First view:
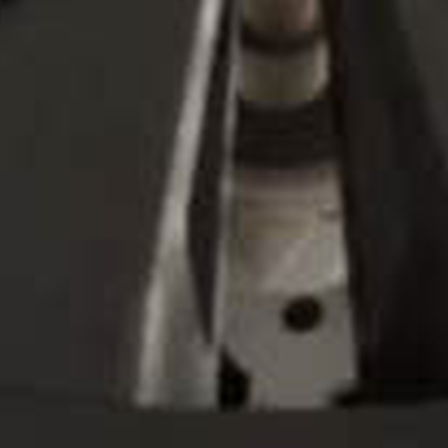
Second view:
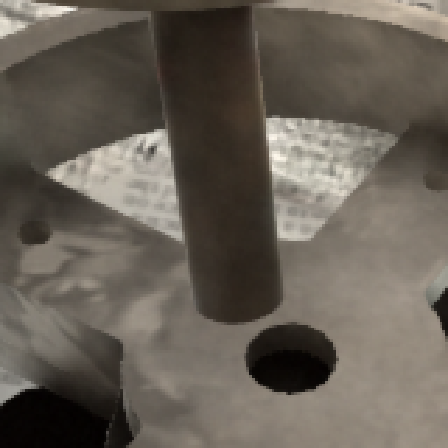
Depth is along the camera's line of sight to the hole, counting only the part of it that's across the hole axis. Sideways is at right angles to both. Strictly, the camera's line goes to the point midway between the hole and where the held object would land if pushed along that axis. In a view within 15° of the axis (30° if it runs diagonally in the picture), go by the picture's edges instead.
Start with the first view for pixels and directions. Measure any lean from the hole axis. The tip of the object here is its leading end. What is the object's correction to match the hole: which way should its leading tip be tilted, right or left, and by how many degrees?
Right, 12.9 degrees

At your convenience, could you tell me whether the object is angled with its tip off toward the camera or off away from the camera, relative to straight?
Toward

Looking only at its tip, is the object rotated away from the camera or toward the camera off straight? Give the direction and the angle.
Toward the camera, 5.0°

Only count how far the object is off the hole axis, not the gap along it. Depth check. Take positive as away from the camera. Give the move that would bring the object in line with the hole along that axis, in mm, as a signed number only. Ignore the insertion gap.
-4.8

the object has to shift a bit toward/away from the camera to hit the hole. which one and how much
toward, 4.8 mm

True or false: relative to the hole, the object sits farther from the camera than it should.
True
